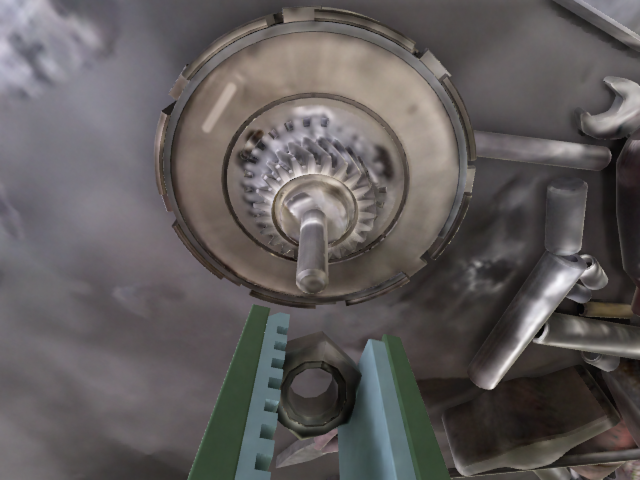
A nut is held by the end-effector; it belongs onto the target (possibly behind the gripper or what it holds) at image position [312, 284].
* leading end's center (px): (310, 375)
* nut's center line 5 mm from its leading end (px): (312, 386)
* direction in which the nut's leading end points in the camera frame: [-0.11, -0.03, 0.99]
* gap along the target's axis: 29 mm
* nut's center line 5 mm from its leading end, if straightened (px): (309, 397)
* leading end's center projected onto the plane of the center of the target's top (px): (313, 283)

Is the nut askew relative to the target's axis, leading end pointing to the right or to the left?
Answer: left

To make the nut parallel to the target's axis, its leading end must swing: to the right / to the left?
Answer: right

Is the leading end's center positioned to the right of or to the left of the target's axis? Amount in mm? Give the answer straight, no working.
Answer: 0 mm

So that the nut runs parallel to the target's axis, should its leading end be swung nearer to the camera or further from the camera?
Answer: nearer

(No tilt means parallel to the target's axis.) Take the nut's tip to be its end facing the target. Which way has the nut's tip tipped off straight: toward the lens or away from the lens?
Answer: Away from the lens, by 32°.
